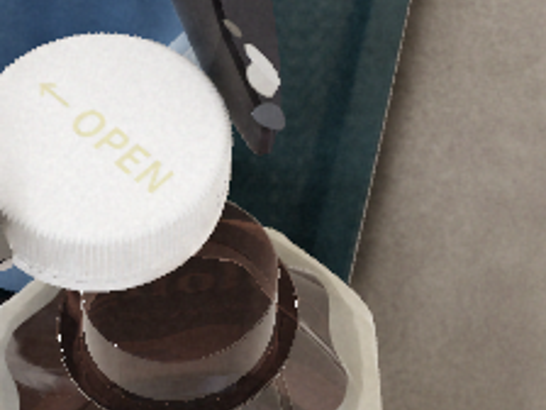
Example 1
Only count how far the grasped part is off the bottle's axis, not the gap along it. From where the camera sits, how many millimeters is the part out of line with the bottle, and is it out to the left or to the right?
8.7 mm, to the left

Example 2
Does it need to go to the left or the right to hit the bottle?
right

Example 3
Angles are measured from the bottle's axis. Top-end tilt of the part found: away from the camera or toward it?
The top end is tilted 4.1° toward the camera.

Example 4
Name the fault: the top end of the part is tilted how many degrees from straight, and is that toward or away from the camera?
4.1 degrees toward the camera

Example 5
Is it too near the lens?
No
